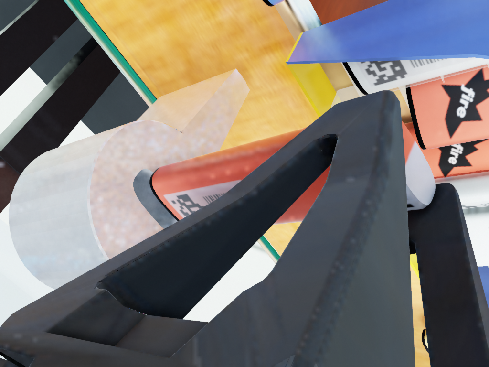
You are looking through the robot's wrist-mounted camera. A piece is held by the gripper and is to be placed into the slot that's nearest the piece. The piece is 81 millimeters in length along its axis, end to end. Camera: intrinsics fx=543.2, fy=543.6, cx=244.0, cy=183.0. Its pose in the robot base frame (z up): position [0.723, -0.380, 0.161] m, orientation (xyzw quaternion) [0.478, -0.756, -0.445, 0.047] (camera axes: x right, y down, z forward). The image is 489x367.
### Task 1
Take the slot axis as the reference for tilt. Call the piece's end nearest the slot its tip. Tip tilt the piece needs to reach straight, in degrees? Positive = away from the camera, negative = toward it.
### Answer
-8°
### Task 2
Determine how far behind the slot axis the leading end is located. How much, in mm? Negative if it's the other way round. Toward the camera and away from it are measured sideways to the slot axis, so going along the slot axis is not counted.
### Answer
0.6
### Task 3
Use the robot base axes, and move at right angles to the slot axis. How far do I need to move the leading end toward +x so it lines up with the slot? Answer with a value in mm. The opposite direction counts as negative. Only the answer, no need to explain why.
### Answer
0.4
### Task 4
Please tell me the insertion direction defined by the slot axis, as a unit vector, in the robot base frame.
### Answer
[0.00, 1.00, 0.00]
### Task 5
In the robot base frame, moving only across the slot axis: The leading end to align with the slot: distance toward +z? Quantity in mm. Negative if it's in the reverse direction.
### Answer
0.4
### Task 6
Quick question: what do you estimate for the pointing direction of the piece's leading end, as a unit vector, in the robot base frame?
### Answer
[-0.09, 0.99, -0.10]
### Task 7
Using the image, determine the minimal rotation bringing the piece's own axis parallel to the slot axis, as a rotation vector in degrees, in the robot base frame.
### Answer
[6, 0, -5]
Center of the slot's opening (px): [161, 203]
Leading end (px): [178, 200]
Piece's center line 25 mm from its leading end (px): [230, 190]
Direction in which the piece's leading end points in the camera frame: [-0.67, 0.13, 0.73]
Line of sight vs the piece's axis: 36°
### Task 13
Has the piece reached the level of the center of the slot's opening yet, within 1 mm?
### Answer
No
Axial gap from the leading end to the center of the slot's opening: 7.2 mm
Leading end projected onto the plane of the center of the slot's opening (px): [163, 203]
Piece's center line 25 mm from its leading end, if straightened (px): [238, 189]
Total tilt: 8°
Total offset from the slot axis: 0.6 mm
